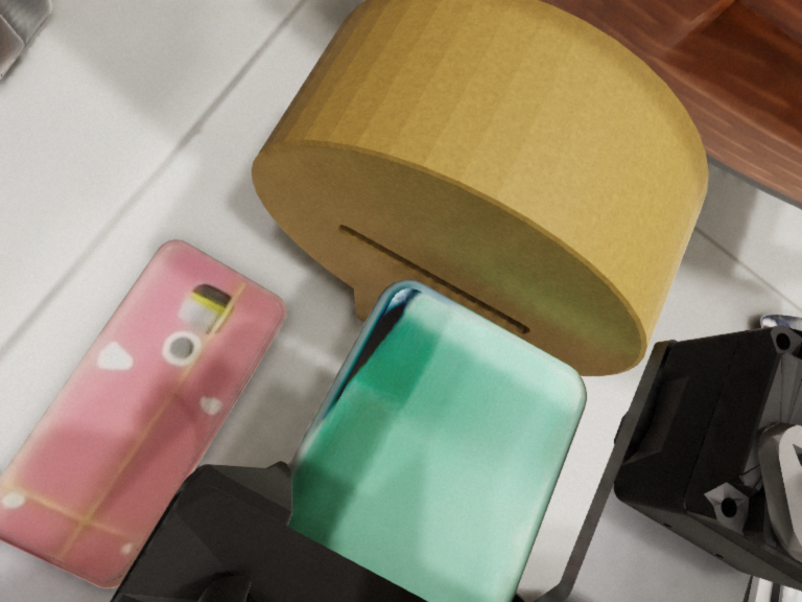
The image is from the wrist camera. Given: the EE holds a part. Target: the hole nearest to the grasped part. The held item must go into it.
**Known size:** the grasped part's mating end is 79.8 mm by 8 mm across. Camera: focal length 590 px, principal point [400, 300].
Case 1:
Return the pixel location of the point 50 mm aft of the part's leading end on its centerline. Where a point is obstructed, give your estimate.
[434, 459]
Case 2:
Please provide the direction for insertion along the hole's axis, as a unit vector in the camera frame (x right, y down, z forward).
[0.45, -0.86, 0.26]
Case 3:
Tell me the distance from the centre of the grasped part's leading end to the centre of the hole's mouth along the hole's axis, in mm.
10.1 mm
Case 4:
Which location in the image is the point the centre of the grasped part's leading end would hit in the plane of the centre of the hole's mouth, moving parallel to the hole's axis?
[506, 300]
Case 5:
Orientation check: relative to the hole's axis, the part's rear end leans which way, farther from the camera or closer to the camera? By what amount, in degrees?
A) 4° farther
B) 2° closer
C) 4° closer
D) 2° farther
C
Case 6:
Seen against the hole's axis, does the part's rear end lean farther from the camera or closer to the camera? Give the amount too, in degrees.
Closer, 4°
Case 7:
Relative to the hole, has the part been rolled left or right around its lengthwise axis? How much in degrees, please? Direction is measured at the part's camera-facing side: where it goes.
Left, 1°
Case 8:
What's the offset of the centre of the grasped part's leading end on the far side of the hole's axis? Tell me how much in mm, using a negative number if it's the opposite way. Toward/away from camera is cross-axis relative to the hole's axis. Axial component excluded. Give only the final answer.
-14.5
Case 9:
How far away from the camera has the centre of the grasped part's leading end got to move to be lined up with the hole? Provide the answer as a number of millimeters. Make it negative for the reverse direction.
14.5
